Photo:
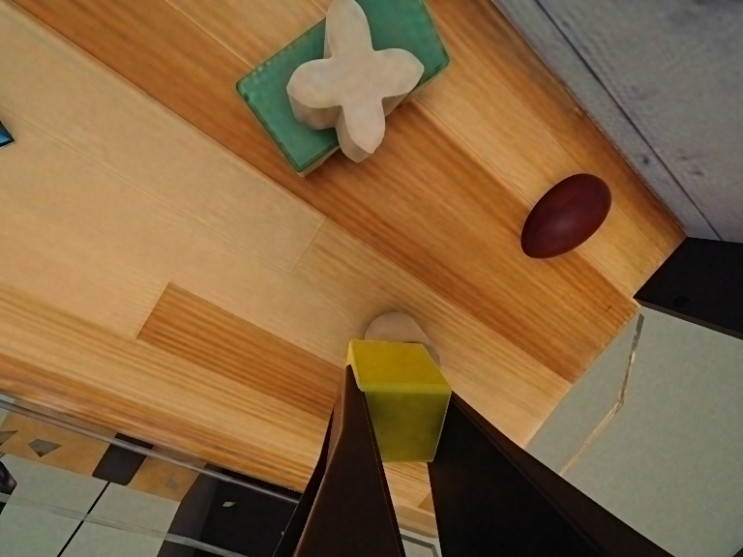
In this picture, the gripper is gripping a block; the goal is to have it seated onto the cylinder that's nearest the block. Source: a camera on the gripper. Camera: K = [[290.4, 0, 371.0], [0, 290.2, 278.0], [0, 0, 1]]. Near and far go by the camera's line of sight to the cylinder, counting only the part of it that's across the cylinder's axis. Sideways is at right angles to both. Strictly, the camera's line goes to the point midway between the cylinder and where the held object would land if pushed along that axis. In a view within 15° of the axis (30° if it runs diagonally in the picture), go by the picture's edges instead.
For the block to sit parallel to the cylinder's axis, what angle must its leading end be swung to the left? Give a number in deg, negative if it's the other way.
0.7
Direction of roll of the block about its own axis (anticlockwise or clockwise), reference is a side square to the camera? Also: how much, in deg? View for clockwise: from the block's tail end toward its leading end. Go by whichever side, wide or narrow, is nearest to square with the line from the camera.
clockwise, 25.6°
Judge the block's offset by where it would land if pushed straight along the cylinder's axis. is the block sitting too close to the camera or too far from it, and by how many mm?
too close to the camera, 6.4 mm
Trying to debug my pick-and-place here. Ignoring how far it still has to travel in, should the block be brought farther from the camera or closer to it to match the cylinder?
Farther
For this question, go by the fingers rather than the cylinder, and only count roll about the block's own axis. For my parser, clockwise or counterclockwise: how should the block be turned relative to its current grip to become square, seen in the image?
clockwise
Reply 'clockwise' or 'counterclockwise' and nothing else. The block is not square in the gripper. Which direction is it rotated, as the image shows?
counterclockwise
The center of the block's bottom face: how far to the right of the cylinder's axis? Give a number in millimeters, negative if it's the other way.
-11.0
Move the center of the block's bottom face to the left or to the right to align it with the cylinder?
right
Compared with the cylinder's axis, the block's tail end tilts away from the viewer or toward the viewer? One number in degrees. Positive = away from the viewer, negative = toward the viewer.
-1.1
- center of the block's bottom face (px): (381, 373)
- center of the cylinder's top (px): (409, 371)
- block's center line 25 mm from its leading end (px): (396, 418)
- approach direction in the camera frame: [-0.18, -0.27, 0.95]
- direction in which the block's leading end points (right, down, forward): [-0.16, -0.26, 0.95]
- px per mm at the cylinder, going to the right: 2.4
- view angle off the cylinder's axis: 37.9°
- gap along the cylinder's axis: 2.2 mm
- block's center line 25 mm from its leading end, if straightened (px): (397, 419)
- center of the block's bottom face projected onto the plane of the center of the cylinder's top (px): (379, 370)
